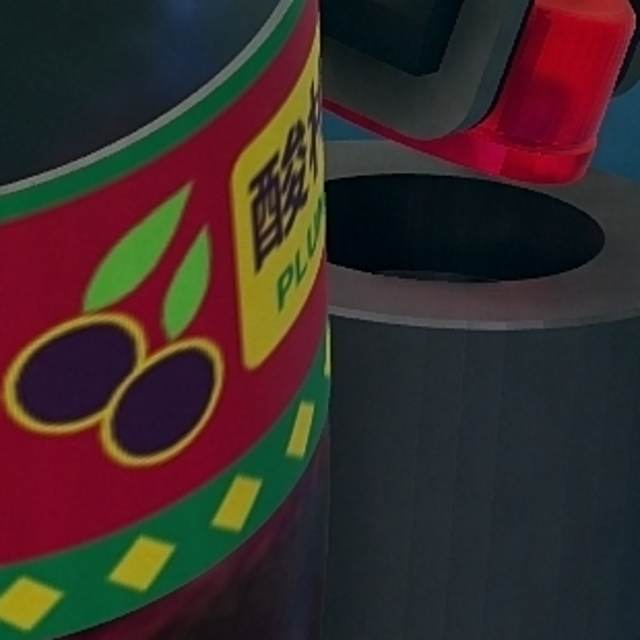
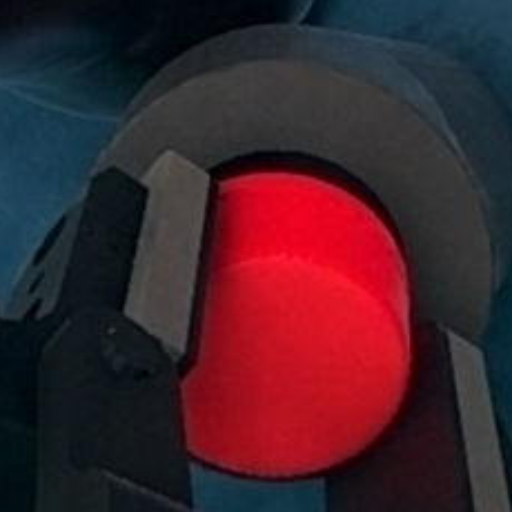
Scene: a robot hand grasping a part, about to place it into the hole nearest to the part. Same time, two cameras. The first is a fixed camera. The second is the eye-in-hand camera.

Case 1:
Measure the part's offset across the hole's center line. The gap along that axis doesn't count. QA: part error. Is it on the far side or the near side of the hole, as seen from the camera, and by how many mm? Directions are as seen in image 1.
Near side, 1 mm
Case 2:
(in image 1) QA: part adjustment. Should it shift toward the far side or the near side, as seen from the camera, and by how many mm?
Far side, 1 mm
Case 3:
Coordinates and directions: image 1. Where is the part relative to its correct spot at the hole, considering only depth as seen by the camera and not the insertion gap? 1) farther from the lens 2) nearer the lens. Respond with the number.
2
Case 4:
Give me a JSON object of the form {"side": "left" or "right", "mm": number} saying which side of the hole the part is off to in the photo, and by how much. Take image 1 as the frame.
{"side": "left", "mm": 2}
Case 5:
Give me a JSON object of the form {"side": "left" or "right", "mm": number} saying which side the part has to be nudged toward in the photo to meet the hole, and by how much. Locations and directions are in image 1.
{"side": "right", "mm": 2}
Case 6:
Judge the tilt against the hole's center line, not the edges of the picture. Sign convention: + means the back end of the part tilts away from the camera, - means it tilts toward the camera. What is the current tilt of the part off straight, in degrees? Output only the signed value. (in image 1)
+2
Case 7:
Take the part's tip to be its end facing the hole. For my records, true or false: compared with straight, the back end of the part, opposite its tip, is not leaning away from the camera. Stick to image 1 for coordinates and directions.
False
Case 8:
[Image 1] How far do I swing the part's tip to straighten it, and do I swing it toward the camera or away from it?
2°, away from the camera
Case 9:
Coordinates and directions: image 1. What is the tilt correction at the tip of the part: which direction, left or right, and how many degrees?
Right, 16°
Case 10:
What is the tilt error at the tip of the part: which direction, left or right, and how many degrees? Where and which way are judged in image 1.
Left, 16°
